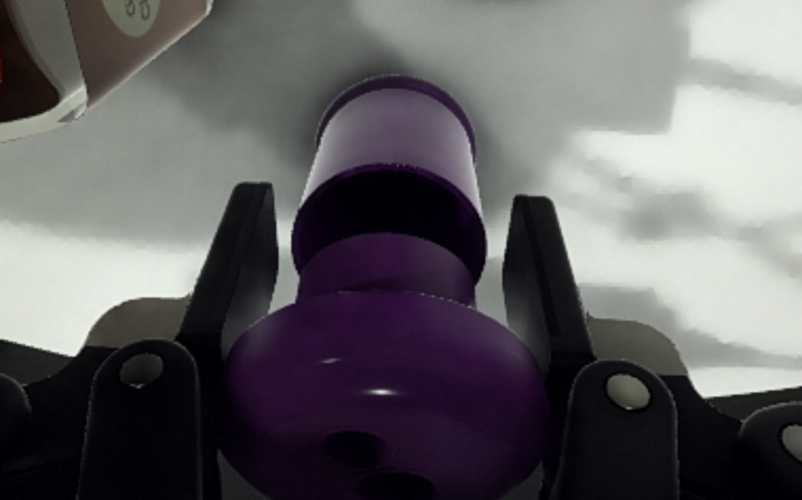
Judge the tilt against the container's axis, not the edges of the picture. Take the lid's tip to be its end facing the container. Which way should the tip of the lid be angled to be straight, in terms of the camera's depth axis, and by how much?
Away from the camera, 14°
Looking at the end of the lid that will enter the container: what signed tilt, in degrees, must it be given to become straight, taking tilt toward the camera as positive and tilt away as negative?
-14°
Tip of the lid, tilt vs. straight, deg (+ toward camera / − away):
14°
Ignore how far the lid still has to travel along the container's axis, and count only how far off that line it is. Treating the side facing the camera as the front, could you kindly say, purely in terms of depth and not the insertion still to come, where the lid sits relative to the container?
In front of it
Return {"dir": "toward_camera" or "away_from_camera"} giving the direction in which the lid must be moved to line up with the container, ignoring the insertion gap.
{"dir": "away_from_camera"}
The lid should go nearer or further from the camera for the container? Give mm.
Further, 12.4 mm.
